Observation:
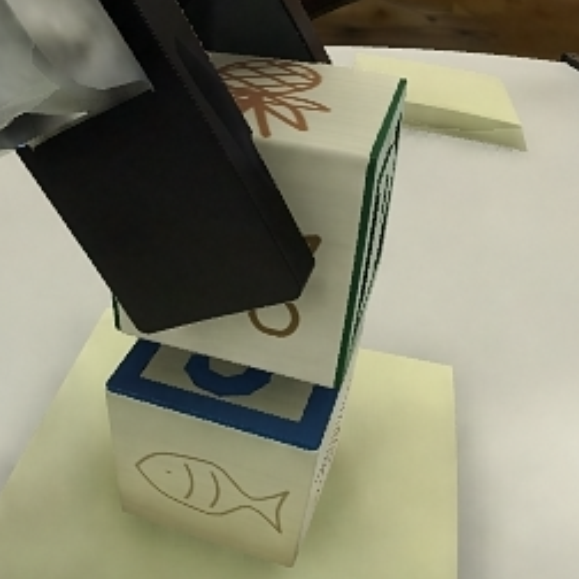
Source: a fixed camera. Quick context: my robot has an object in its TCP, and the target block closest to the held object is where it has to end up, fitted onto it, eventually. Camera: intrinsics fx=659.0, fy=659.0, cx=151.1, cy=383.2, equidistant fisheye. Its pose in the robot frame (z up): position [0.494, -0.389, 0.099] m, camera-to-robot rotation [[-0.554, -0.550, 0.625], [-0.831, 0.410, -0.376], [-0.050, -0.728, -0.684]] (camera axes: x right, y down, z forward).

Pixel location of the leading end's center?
(259, 295)

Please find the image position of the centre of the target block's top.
(244, 346)

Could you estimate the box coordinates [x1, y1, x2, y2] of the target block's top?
[101, 270, 366, 449]

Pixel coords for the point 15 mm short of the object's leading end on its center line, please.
(263, 198)

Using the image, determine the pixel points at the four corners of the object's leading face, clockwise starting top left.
(199, 225), (380, 264), (339, 392), (115, 333)

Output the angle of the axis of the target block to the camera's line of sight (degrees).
50.1

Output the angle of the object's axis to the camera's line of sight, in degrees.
54.0

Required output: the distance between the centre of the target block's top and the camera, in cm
9.3 cm

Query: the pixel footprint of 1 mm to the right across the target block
7.1

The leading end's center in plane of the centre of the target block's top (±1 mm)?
no

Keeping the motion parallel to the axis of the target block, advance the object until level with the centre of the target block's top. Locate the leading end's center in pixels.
(256, 331)

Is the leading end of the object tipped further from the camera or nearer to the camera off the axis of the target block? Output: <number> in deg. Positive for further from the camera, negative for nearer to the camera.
+0.6

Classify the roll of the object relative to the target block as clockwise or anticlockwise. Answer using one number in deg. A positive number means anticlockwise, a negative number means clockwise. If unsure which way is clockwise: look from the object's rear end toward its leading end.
-0.1

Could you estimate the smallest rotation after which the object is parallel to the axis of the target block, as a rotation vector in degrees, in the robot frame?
[1, 0, 0]

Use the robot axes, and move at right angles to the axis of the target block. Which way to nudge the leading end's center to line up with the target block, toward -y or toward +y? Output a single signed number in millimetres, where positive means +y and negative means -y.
+3.5

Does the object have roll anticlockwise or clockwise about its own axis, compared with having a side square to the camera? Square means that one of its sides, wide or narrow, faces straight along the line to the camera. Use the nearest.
clockwise

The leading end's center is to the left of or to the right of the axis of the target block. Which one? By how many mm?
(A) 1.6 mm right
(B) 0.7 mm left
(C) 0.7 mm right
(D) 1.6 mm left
A

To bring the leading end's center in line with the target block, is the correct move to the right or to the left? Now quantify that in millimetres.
1.6 mm left

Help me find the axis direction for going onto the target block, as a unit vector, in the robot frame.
[0.00, 0.00, -1.00]

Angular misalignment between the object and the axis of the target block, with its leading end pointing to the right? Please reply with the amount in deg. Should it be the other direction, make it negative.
+0.3

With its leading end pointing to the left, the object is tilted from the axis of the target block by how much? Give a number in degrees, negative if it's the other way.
-0.3

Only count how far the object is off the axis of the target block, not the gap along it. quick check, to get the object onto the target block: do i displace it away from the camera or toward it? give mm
toward the camera, 3.4 mm

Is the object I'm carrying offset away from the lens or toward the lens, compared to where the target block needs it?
It's offset away from the lens.

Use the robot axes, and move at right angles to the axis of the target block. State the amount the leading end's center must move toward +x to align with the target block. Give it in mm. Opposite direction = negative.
-1.5

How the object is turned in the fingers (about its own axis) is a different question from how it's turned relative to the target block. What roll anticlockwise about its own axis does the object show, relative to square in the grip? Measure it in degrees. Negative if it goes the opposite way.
-0.1
